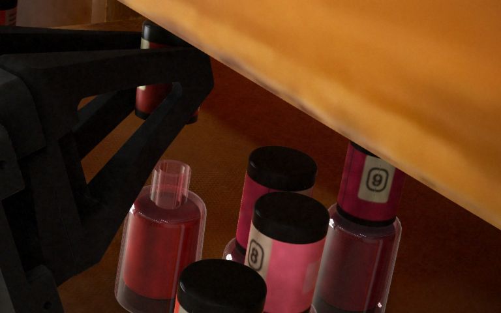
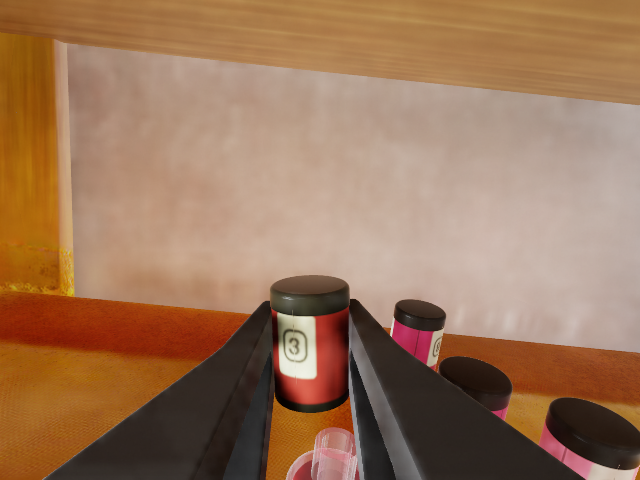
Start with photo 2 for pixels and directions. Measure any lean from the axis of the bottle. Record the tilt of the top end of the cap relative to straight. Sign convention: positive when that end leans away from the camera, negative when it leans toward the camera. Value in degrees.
4°

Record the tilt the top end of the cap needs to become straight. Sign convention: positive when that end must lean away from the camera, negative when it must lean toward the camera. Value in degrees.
-4°

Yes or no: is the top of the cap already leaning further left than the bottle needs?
yes

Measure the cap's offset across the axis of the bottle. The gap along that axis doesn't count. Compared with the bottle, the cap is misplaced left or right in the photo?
Left

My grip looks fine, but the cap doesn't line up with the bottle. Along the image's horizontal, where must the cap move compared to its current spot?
To the right of it.
